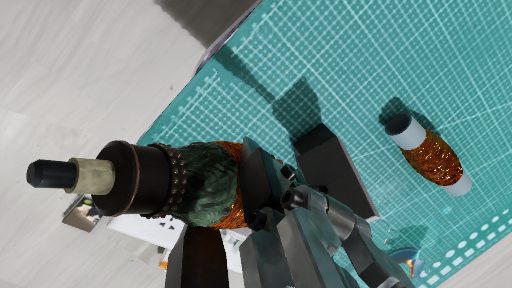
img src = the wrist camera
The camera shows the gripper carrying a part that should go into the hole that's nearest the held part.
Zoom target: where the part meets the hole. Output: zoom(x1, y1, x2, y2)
zoom(260, 150, 360, 250)
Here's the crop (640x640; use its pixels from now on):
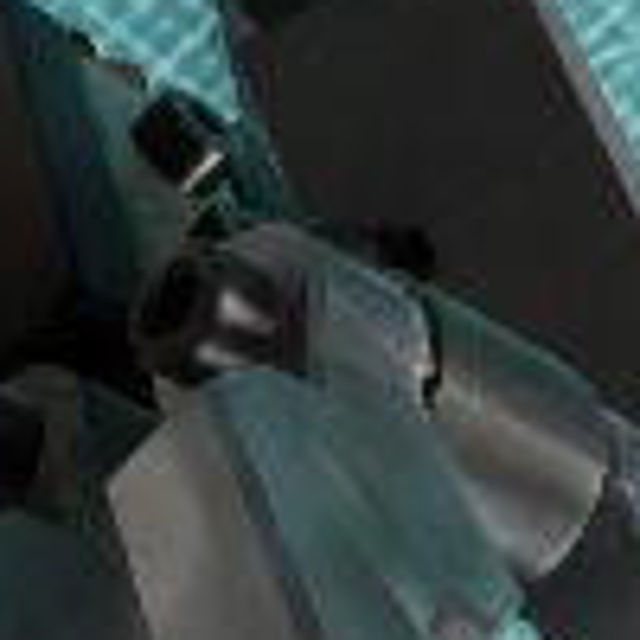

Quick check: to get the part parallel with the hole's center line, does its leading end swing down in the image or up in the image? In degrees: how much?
Unclear from this view: somewhere between 18° up and 54° down. I'd look again from closer, or from another side.

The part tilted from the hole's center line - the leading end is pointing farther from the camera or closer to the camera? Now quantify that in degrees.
Unclear from this view: somewhere between 22° closer and 51° farther. I'd look again from closer, or from another side.

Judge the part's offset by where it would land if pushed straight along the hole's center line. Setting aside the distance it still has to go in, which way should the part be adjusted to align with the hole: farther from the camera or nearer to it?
Nearer

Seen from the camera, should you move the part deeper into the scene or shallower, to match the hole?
Shallower
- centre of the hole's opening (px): [398, 255]
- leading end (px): [355, 253]
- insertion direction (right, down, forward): [0.49, 0.25, 0.83]
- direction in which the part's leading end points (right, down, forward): [0.59, 0.14, 0.80]
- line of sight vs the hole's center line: 19°
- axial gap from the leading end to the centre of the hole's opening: 2.4 mm
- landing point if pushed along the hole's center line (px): [363, 256]
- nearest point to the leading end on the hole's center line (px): [390, 252]
